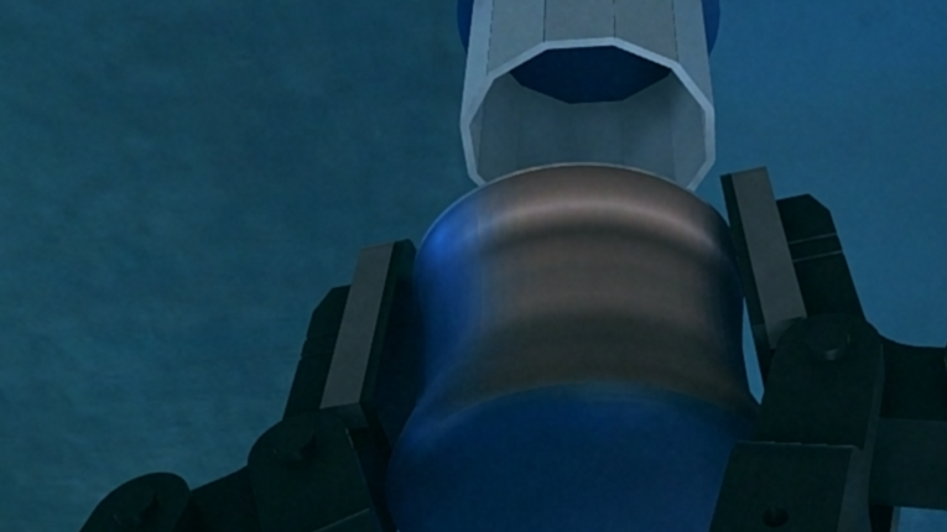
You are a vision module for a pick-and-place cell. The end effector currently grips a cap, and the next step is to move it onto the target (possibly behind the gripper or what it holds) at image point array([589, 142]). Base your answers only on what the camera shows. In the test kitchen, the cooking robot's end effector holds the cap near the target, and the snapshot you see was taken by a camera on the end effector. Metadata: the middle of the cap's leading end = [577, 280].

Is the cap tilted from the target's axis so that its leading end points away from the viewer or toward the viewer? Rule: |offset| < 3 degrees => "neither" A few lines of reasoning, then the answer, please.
If it were straight, the cap would be seen about 45° from end-on
It's seen about 49° from end-on
Its back end leans 49 - 45 = 4° away from the viewer, so its leading end points toward the viewer
=> toward
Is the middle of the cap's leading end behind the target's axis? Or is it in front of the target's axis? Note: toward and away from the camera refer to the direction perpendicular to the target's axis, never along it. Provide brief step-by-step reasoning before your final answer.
Leading end at [577, 280], target at [589, 142]
Gap along the axis ≈ 27.7 mm
Pushed straight on, it lands at [578, 157]
Its miss has a component of 15.1 px away from the viewer
Scale that way ≈ 4.9 px/mm
Offset = 15.1 / 4.9 = 3.1 mm
=> behind
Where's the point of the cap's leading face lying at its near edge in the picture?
[577, 161]
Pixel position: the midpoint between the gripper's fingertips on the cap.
[577, 274]
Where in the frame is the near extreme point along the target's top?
[589, 35]
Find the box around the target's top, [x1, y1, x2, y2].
[461, 38, 715, 235]
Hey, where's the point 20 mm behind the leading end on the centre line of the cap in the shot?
[582, 394]
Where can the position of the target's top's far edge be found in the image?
[588, 237]
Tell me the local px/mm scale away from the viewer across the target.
4.9
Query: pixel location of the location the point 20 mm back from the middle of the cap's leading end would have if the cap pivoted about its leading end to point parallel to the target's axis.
[577, 388]
